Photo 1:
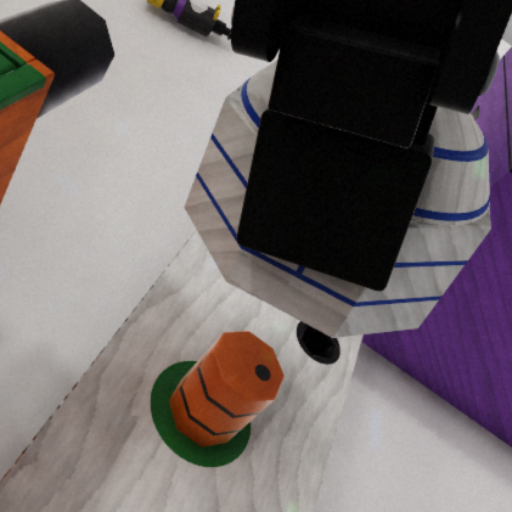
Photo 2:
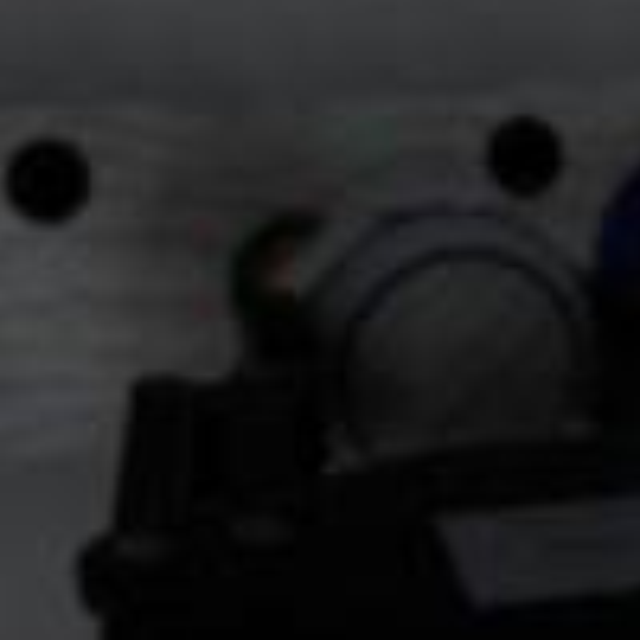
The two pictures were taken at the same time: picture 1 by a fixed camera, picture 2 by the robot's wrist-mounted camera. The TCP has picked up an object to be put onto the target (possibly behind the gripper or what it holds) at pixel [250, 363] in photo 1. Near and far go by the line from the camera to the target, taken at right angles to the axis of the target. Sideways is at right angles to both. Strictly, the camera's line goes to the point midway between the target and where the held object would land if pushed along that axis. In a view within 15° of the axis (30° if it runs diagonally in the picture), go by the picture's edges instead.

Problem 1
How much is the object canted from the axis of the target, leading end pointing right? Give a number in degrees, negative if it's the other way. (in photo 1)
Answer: +11

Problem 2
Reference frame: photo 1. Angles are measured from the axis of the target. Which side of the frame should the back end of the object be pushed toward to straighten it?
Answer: Right

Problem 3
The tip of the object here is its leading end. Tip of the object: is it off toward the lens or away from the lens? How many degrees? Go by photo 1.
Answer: Toward the lens, 3°

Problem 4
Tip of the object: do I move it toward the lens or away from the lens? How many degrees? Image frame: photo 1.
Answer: Away from the lens, 3°

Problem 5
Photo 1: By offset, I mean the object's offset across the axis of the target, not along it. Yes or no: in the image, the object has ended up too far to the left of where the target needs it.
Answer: Yes

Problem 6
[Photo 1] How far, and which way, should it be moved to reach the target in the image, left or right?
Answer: 7 mm right

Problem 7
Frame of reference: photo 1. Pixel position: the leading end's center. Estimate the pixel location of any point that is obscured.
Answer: (309, 242)

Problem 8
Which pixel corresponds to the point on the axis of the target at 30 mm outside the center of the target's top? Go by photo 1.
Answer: (340, 271)

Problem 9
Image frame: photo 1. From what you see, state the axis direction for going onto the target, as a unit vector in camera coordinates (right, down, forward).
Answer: [-0.47, 0.64, 0.61]

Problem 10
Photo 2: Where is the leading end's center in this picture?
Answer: (416, 330)

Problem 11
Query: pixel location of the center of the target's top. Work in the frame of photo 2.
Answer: (332, 282)

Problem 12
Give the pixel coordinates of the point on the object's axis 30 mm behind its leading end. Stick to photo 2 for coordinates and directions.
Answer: (470, 380)

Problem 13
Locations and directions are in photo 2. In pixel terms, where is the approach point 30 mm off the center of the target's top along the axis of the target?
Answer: (385, 277)

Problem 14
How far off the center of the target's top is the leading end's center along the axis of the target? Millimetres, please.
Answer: 33 mm

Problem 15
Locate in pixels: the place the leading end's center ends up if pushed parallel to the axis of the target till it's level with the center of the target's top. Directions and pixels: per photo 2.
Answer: (353, 330)

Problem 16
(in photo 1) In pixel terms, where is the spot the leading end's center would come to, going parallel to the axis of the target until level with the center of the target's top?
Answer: (214, 350)
